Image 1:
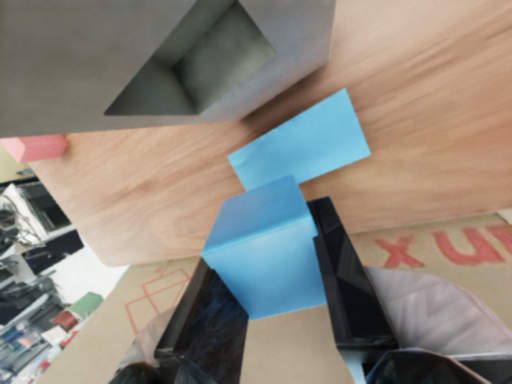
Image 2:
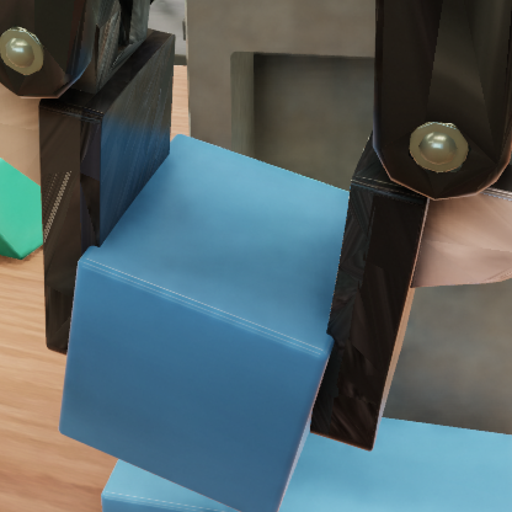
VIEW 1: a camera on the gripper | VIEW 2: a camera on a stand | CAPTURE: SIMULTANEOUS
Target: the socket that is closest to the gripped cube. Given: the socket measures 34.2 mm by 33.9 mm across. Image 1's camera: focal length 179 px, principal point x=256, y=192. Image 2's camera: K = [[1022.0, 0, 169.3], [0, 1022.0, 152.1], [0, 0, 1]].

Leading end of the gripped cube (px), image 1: x=254, y=205
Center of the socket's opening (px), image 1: x=203, y=79
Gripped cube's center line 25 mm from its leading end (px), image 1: x=283, y=262
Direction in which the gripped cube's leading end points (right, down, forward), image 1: [-0.41, -0.83, -0.37]
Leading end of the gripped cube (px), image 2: x=259, y=250
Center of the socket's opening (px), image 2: x=331, y=154
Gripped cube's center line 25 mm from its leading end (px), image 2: x=193, y=370
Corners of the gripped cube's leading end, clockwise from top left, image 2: x=177, y=128, x=389, y=202, x=335, y=364, x=148, y=291
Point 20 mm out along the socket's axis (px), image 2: x=312, y=204
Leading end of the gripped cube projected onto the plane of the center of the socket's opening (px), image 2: x=303, y=153
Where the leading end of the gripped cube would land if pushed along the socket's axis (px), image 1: x=191, y=90

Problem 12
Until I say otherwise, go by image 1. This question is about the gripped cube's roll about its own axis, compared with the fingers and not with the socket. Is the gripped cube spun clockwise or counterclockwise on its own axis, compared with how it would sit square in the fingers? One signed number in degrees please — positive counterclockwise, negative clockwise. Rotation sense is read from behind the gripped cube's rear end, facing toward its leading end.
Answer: -6

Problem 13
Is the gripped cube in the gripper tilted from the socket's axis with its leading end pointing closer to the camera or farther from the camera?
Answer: Closer

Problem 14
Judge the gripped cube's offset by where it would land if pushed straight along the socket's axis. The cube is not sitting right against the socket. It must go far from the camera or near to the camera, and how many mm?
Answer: Near to the camera, by 2.3 mm.

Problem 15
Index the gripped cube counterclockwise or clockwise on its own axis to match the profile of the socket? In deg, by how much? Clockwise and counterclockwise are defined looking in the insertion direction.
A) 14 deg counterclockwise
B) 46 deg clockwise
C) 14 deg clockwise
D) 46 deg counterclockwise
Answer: A

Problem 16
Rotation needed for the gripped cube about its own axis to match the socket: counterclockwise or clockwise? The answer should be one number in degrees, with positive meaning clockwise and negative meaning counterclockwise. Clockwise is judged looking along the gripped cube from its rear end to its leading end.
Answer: -14
